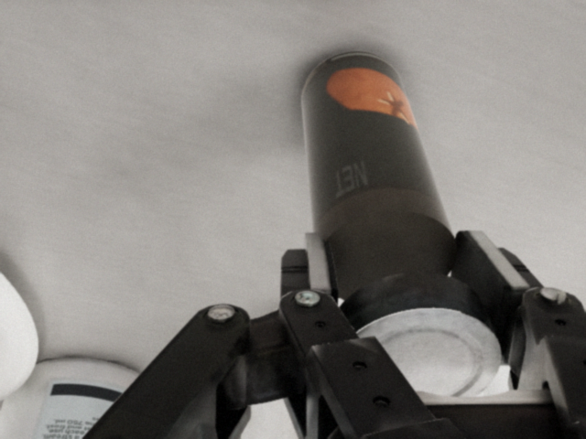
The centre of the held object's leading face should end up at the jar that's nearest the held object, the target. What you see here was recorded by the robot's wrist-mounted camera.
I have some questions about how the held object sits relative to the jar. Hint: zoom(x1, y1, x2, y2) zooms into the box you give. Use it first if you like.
zoom(240, 149, 530, 439)
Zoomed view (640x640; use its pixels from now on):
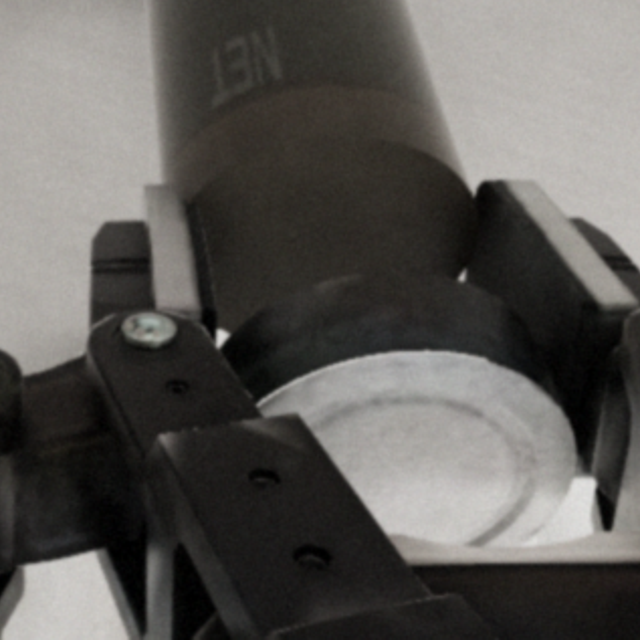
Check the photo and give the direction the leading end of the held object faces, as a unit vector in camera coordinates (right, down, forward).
[-0.04, -0.60, 0.80]
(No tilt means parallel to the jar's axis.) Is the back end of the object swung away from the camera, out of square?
No
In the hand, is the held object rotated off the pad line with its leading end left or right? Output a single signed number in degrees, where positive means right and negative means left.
-1
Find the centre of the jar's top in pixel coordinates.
[321, 250]
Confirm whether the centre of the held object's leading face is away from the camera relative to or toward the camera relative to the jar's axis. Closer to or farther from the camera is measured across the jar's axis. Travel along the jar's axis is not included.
away
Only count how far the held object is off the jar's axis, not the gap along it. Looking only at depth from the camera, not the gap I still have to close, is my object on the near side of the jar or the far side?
It's on the far side.
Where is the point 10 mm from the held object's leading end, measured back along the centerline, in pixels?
[385, 467]
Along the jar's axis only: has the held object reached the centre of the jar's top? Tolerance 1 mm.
no
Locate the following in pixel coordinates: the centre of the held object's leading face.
[367, 399]
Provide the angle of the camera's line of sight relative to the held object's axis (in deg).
50
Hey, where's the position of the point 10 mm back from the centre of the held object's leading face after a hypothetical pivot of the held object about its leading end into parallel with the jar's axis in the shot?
[383, 474]
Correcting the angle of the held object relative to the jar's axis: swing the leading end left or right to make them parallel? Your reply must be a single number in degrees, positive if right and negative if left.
2
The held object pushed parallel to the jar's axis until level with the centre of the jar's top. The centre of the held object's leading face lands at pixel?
[337, 256]
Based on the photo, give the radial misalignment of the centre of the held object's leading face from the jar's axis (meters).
0.003
